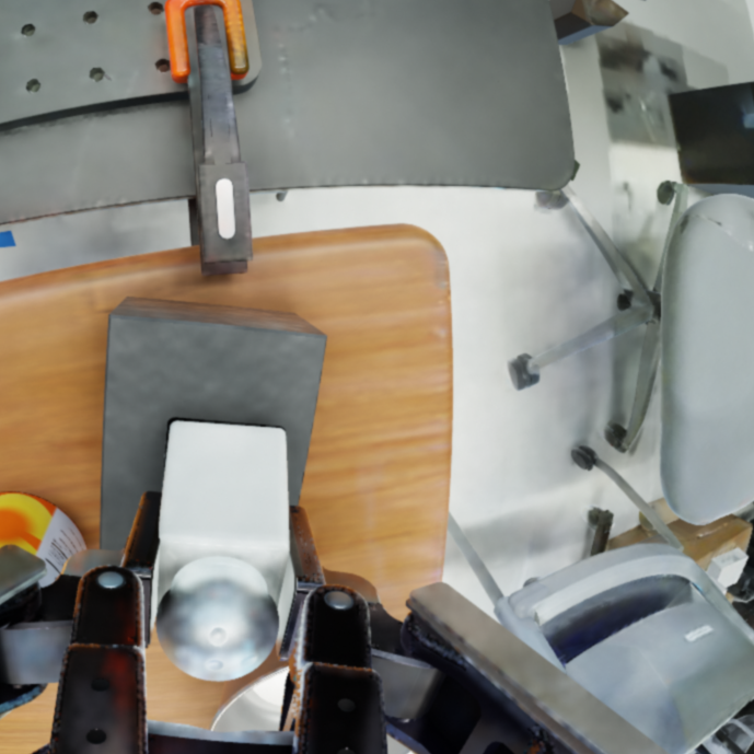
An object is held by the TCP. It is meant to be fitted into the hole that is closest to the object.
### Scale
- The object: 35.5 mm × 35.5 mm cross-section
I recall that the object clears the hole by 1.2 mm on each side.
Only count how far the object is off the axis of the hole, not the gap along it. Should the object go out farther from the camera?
Yes
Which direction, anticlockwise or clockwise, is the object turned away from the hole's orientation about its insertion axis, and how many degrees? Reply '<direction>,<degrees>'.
anticlockwise,3
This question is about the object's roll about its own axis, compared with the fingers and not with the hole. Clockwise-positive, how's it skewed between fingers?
-2°
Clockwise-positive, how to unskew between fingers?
+2°
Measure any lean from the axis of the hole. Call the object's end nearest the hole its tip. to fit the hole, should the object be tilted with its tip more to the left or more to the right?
left
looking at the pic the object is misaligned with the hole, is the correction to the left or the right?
to the left
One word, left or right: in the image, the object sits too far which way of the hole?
right
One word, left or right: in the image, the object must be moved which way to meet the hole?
left
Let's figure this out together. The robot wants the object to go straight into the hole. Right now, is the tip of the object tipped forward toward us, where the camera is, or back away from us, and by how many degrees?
Forward toward us, 3 degrees.
